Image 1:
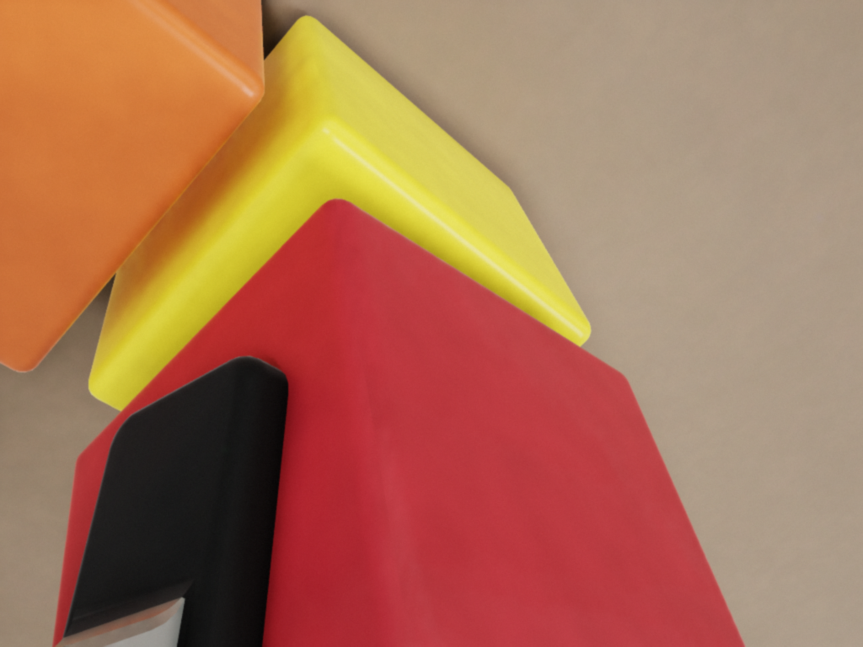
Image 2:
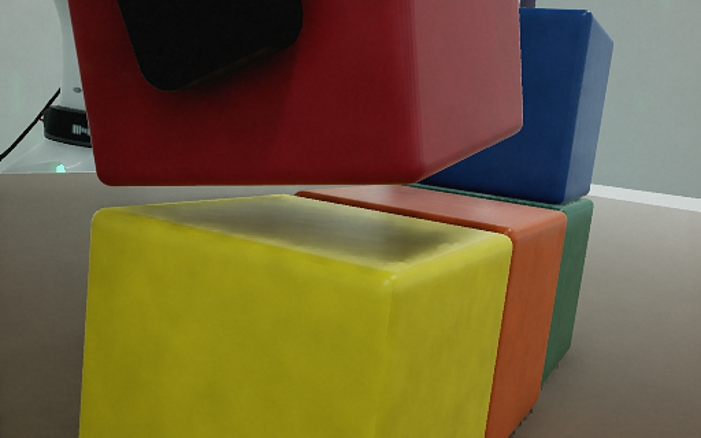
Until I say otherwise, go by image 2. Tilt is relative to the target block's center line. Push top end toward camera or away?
away

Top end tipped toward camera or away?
toward

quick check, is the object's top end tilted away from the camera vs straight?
no

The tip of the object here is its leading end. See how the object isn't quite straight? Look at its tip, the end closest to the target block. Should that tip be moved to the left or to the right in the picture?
Left

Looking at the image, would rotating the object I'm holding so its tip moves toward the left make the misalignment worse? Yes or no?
No

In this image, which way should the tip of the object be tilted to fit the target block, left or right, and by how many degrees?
Left, 12 degrees
